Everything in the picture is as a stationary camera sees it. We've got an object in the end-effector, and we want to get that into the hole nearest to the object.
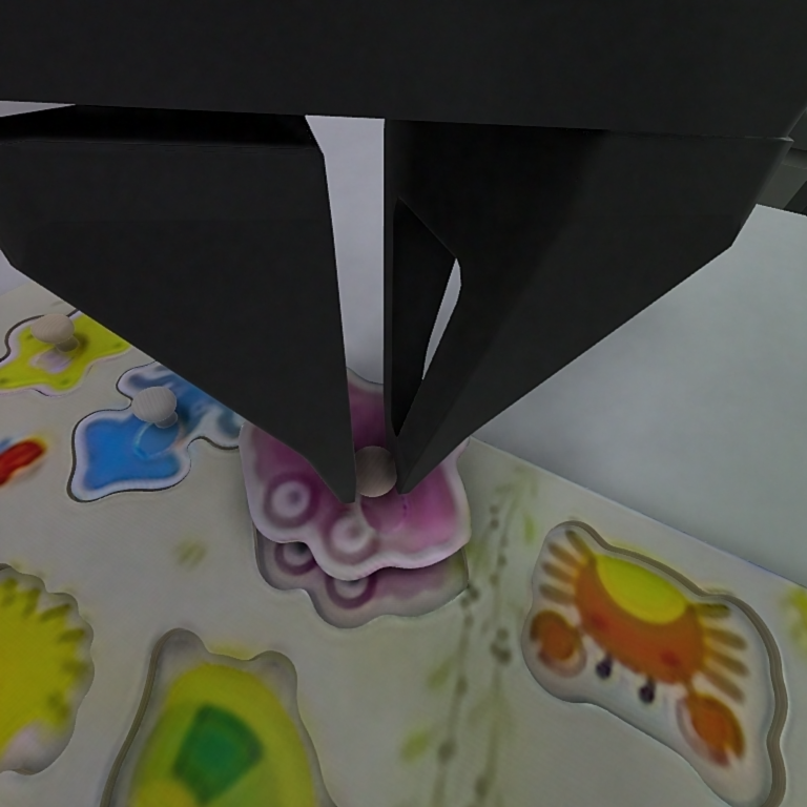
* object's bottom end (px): (360, 470)
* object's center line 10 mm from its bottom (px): (361, 460)
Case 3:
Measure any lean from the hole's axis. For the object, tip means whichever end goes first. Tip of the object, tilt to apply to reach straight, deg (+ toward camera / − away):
14°
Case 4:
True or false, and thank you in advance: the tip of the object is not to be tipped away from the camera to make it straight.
True
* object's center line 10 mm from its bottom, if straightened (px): (359, 451)
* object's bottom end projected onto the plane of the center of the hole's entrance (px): (362, 491)
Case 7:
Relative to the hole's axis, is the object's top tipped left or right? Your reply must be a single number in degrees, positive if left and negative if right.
-2
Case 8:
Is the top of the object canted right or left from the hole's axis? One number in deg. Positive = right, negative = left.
2
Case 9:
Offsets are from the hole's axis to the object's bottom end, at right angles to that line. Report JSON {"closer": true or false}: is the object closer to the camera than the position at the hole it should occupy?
{"closer": false}
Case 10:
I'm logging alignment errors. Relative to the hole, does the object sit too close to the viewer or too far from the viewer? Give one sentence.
It sits too far from the viewer.
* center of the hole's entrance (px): (360, 518)
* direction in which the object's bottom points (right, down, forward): [-0.12, 0.41, 0.90]
